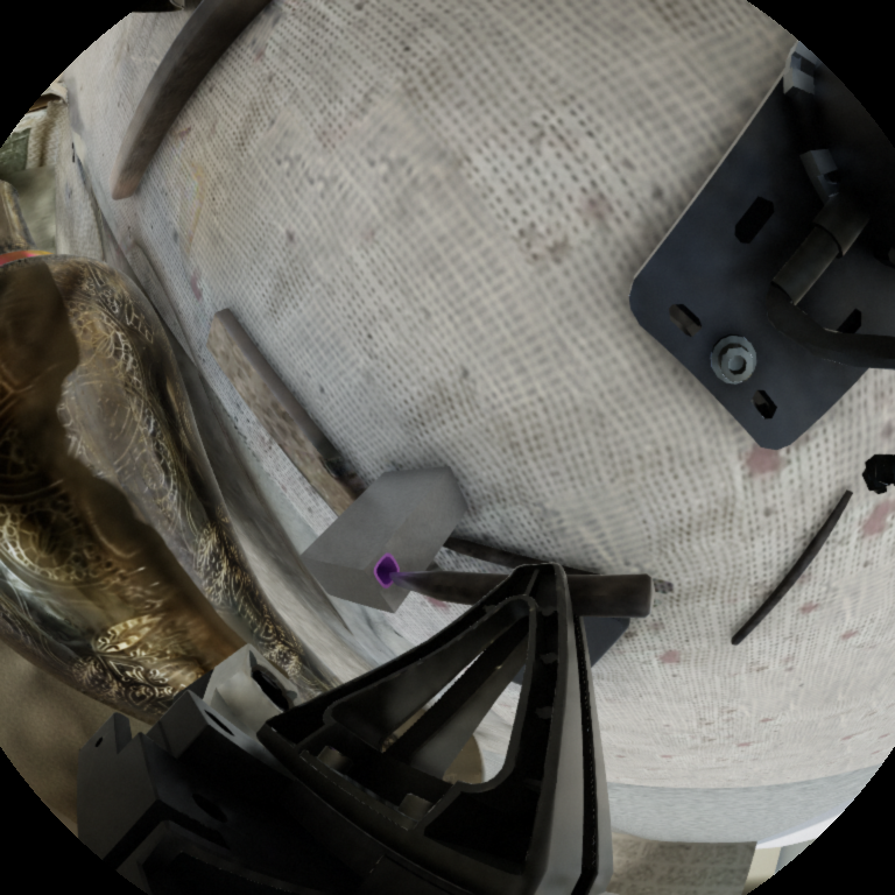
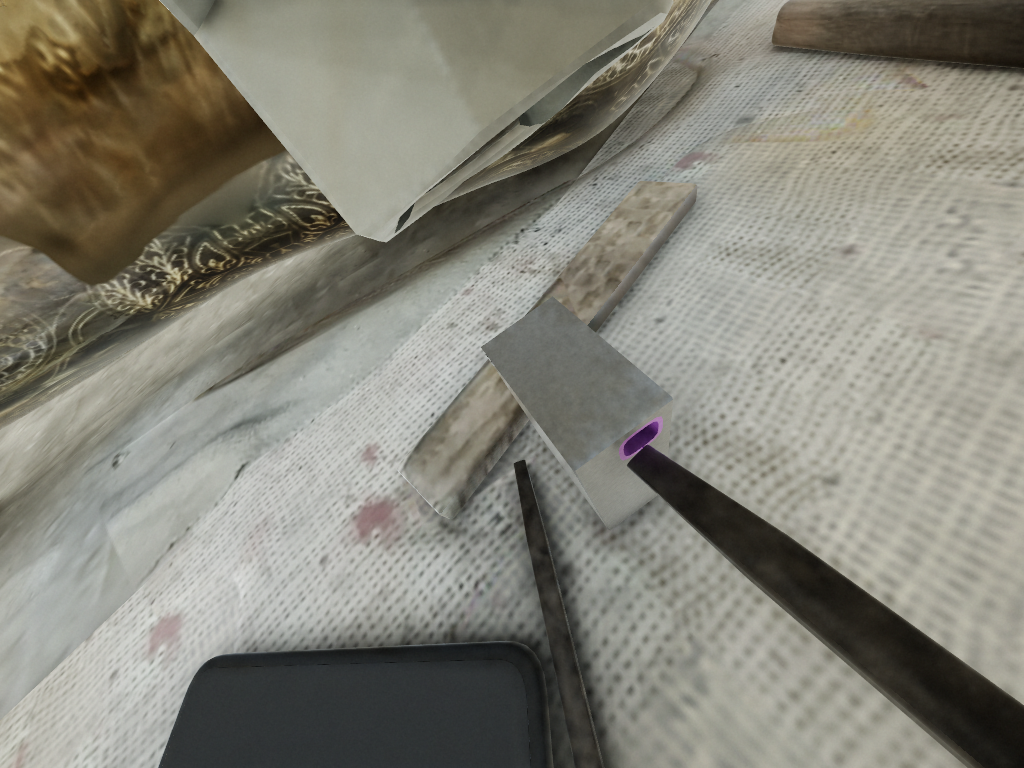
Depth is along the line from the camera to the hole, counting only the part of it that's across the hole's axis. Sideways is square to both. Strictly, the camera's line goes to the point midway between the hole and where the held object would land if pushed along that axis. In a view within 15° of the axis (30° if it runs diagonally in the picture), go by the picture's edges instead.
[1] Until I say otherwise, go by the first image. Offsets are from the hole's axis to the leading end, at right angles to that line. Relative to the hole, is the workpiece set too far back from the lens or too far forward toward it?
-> Too far back from the lens, 2.0 mm.

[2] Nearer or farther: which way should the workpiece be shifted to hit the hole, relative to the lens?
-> Nearer

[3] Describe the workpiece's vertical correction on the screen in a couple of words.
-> Move it up

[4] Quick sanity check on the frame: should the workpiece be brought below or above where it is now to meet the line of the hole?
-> Above

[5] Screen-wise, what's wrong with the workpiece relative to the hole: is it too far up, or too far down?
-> It's too far down on the screen.

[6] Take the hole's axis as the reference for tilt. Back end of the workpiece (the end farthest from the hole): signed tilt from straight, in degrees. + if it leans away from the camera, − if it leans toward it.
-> -9°
